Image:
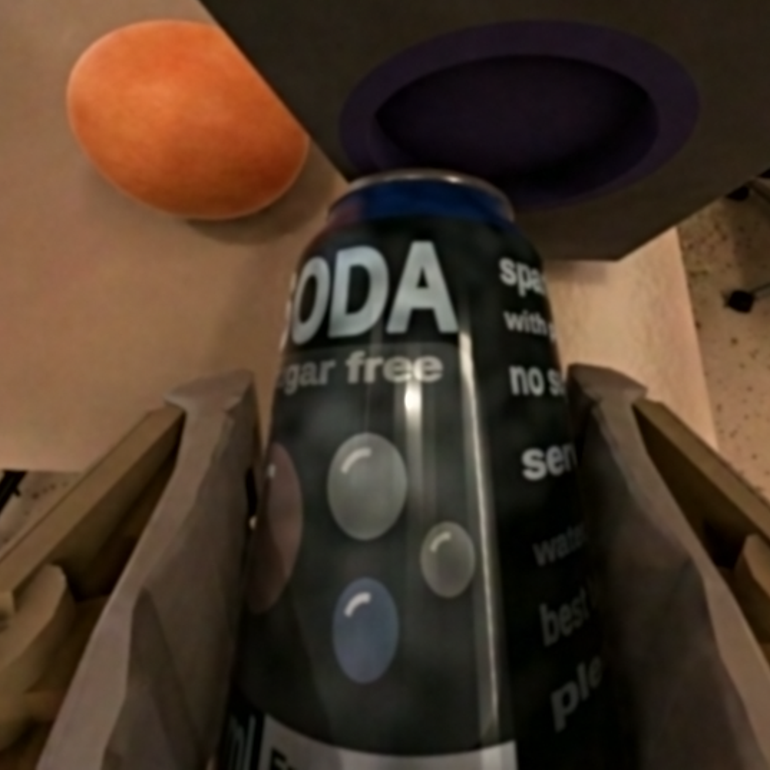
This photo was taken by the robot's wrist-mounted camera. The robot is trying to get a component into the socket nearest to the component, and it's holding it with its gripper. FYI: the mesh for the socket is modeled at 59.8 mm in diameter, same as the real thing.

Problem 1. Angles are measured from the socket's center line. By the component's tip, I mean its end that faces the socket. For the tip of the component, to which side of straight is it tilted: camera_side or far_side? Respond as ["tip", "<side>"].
["tip", "far_side"]
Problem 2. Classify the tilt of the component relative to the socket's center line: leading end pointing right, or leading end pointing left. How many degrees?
5° left
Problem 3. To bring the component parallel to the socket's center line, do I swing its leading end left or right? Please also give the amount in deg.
5° right
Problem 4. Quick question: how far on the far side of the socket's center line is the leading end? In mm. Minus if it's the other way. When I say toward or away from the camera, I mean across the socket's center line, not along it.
29.4
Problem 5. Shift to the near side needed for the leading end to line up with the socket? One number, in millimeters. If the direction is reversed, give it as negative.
29.4
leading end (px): (420, 220)
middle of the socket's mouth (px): (501, 157)
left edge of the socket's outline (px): (369, 154)
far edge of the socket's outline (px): (487, 206)
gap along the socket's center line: 5.5 mm
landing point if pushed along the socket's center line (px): (421, 203)
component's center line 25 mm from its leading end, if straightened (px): (413, 305)
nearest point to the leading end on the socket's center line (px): (501, 179)
